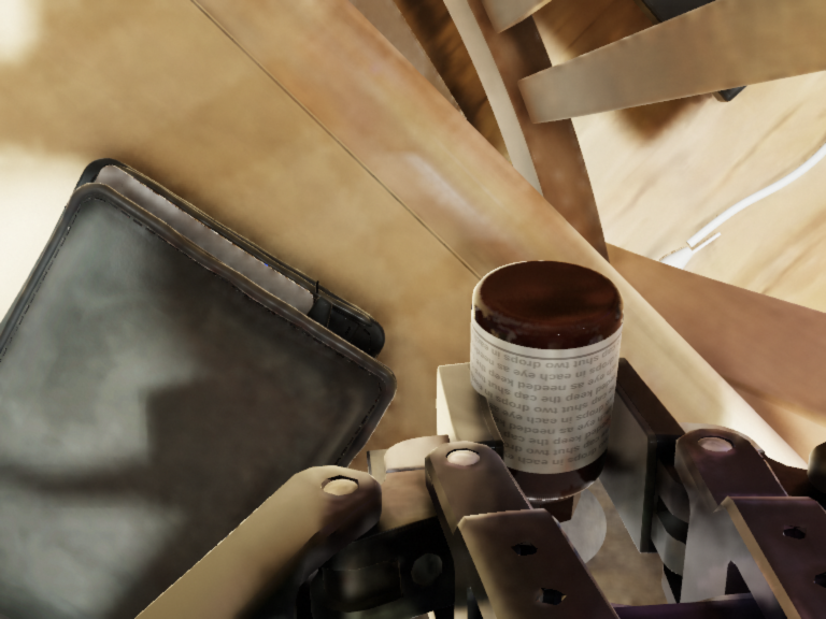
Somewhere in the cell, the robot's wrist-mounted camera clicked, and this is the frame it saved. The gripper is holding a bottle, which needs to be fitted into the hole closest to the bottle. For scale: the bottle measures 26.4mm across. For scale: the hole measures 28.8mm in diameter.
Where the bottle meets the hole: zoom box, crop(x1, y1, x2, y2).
crop(340, 169, 790, 619)
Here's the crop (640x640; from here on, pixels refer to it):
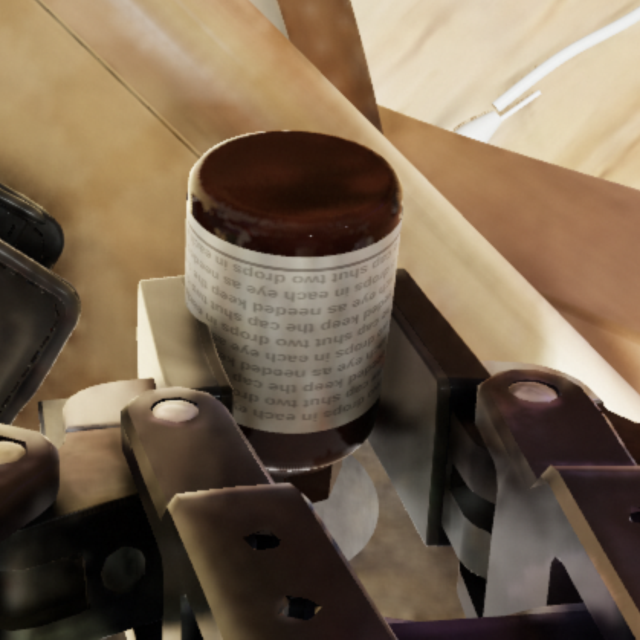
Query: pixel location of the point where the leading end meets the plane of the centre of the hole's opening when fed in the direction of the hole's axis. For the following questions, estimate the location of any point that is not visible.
(275, 478)
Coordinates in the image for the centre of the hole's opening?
(273, 495)
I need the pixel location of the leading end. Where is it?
(276, 466)
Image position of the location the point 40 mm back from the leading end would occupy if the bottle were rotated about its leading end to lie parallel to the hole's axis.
(293, 231)
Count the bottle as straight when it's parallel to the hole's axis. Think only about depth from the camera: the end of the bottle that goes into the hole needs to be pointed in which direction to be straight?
Away from the camera
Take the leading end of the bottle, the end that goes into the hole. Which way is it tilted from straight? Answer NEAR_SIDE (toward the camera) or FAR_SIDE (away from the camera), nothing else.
NEAR_SIDE
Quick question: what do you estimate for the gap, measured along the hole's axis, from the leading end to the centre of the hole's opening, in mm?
2.5 mm
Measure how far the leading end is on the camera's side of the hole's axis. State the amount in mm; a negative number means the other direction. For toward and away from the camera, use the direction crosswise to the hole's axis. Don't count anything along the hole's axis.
-3.3
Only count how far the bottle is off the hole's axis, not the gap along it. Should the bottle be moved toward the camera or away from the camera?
toward the camera
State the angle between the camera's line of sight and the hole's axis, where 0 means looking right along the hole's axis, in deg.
44 deg
